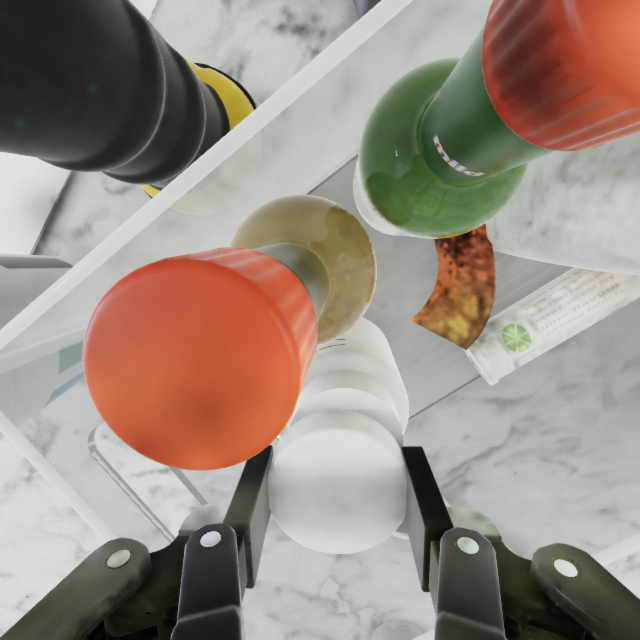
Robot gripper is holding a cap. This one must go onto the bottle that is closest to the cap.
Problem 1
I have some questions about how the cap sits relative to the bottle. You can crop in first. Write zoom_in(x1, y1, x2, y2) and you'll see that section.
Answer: zoom_in(220, 370, 450, 600)
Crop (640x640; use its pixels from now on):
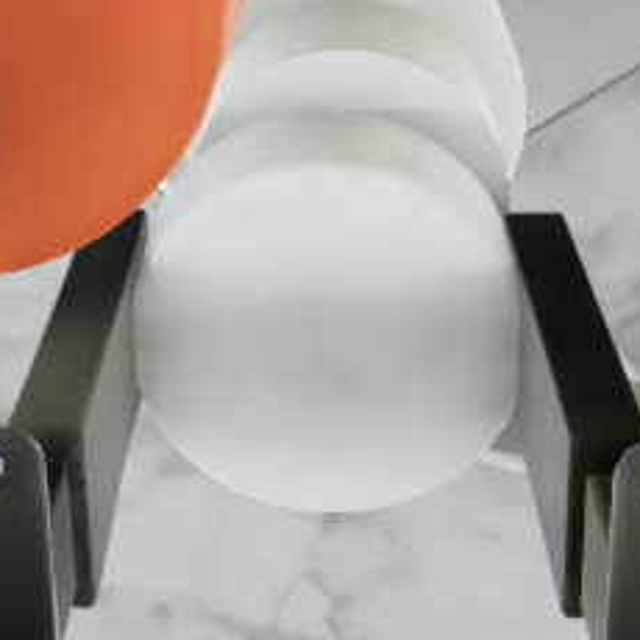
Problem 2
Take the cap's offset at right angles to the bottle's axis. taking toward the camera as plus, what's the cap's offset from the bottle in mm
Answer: -10.2 mm
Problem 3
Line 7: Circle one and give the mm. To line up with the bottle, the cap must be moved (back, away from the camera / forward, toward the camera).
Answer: Forward, toward the camera, 10.2 mm
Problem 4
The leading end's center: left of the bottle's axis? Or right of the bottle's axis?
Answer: left
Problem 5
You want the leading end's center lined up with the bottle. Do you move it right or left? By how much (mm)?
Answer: right, 2.4 mm
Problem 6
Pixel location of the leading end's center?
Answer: (327, 277)
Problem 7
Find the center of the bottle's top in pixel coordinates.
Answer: (348, 198)
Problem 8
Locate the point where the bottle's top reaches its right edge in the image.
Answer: (510, 207)
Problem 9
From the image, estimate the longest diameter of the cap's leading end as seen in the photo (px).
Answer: 367 px
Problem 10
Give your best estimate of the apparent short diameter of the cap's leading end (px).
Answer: 322 px
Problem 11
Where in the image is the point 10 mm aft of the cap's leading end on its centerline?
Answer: (327, 328)
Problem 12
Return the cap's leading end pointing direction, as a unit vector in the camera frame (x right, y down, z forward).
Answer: [0.04, -0.22, 0.97]
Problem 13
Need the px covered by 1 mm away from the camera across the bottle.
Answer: 7.1
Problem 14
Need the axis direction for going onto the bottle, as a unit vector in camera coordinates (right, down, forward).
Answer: [0.07, -0.23, 0.97]
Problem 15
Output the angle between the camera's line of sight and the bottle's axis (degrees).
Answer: 31 degrees
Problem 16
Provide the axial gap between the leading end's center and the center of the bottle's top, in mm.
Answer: 1.9 mm
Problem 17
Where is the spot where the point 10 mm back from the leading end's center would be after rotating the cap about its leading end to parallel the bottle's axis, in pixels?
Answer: (324, 328)
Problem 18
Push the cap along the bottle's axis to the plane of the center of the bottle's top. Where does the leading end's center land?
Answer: (327, 268)
